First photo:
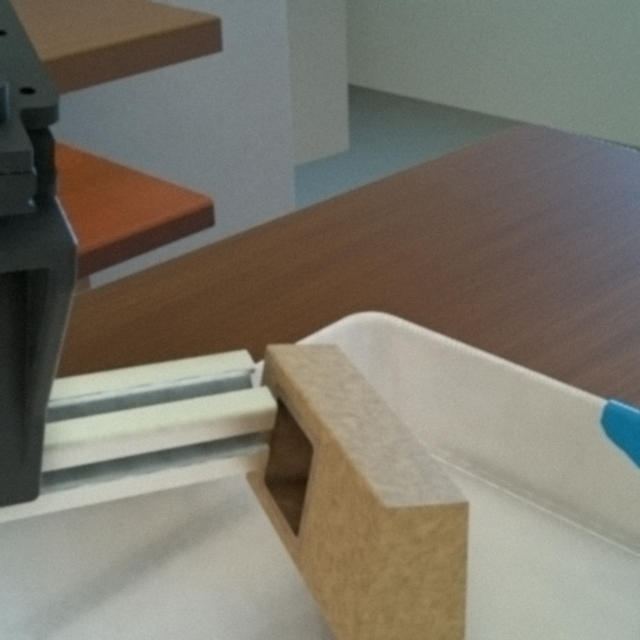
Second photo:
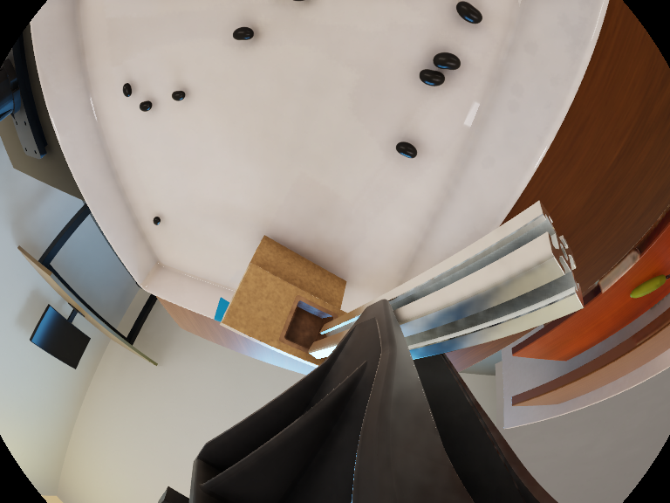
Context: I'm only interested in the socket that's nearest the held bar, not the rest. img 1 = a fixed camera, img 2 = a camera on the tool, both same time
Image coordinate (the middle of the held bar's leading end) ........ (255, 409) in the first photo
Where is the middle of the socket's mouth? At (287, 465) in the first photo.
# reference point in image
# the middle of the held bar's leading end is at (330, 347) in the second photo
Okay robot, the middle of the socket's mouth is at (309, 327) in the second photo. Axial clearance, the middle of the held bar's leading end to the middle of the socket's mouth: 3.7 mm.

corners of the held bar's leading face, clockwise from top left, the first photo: (245, 347), (277, 406), (266, 470), (235, 411)
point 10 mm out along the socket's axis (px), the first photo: (244, 468)
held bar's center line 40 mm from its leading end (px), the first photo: (81, 440)
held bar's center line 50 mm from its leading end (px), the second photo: (385, 330)
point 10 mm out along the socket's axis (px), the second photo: (317, 326)
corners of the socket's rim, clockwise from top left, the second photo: (299, 299), (333, 316), (320, 354), (283, 338)
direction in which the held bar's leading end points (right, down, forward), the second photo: [-0.45, 0.43, 0.78]
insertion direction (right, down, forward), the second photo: [-0.47, 0.31, 0.82]
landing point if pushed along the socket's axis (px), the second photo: (327, 347)
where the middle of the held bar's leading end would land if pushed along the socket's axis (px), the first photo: (270, 408)

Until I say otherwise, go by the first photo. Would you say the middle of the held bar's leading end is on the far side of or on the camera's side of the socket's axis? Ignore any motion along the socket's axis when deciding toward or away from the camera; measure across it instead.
far side

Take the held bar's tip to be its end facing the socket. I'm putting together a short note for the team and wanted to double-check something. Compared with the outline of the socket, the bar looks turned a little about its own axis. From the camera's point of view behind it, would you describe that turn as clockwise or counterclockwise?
Clockwise

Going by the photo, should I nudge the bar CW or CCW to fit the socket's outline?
Nudge it 13° CCW.

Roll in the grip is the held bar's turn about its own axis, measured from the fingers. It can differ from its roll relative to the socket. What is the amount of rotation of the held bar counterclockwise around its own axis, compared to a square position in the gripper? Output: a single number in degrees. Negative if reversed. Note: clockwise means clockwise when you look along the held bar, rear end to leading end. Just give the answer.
-1

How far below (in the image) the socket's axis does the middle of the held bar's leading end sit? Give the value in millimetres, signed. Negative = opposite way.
-13

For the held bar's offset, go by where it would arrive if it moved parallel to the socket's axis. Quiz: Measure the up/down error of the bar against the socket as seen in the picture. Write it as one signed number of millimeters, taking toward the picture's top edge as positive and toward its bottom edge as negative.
+13 mm

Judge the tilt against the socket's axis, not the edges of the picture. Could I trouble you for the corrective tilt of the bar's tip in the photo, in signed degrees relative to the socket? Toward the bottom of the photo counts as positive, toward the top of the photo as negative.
+7°

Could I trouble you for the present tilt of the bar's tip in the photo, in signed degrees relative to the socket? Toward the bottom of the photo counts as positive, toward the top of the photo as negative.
-7°

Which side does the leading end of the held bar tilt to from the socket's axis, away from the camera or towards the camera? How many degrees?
0°
